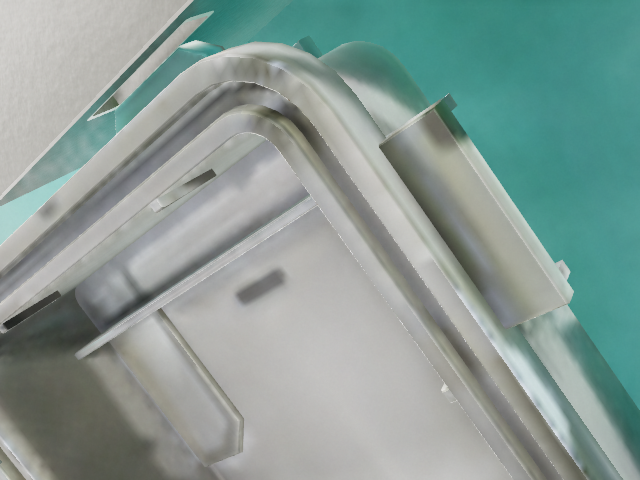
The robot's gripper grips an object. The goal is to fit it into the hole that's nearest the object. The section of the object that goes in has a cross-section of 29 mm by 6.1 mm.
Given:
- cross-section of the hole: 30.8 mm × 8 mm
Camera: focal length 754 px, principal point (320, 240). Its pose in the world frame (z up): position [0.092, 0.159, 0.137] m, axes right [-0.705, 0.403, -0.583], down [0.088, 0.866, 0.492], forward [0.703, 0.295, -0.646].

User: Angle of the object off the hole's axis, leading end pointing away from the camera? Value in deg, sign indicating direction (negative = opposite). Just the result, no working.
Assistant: -0.3

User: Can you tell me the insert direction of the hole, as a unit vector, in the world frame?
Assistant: [0.27, -0.96, 0.00]

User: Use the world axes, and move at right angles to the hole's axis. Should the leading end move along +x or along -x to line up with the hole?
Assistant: +x

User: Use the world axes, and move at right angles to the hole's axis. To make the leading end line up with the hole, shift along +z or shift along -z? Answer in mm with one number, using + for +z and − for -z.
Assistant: -1.1

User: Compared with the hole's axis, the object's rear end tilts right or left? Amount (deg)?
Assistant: 0.3° right

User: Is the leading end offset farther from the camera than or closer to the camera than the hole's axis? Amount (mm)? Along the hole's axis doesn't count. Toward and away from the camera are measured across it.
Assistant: 2.0 mm closer

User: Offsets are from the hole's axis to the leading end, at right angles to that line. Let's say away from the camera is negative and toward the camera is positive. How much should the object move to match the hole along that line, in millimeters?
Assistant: -2.0 mm

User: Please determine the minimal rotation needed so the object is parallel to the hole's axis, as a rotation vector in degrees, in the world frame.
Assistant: [0, 0, 0]
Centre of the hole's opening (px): (147, 68)
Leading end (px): (153, 76)
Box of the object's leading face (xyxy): [108, 34, 202, 114]
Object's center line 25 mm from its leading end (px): (235, 188)
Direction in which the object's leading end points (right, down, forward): [-0.58, -0.81, -0.10]
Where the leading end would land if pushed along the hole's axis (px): (146, 66)
